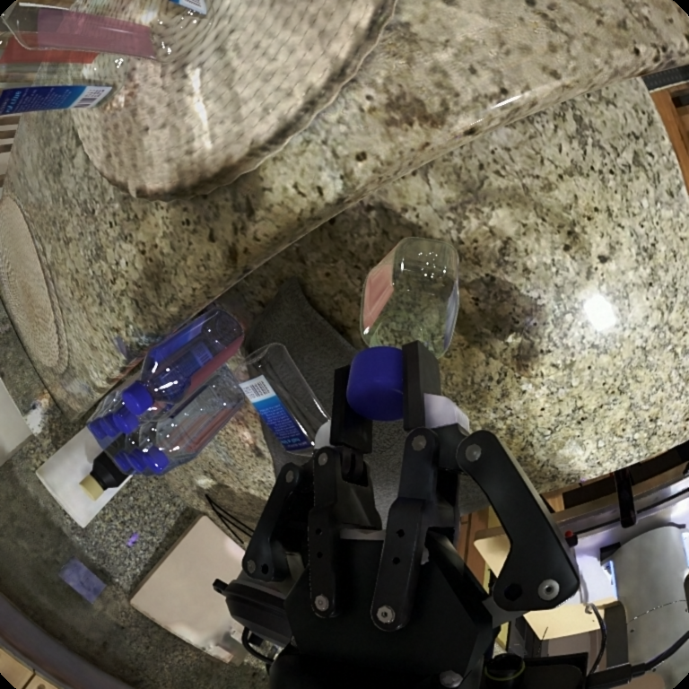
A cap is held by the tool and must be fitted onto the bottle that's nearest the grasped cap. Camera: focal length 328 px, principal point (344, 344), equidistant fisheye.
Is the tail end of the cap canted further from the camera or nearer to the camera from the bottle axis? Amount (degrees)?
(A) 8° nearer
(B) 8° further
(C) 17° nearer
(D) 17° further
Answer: D
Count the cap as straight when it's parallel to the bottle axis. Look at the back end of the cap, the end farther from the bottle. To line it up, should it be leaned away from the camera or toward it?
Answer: Toward it
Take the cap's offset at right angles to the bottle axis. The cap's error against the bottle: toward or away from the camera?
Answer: Toward
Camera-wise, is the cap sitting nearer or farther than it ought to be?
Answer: nearer
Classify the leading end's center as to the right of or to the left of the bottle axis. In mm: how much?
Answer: Right, 0.2 mm
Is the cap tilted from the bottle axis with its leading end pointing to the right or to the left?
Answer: Left
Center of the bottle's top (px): (393, 349)
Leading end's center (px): (386, 369)
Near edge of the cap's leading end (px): (397, 347)
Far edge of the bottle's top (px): (385, 369)
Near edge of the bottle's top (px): (402, 328)
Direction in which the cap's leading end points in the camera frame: [0.17, -0.73, 0.66]
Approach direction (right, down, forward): [0.32, -0.45, 0.83]
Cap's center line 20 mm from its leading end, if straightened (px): (375, 394)
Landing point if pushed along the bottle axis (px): (395, 346)
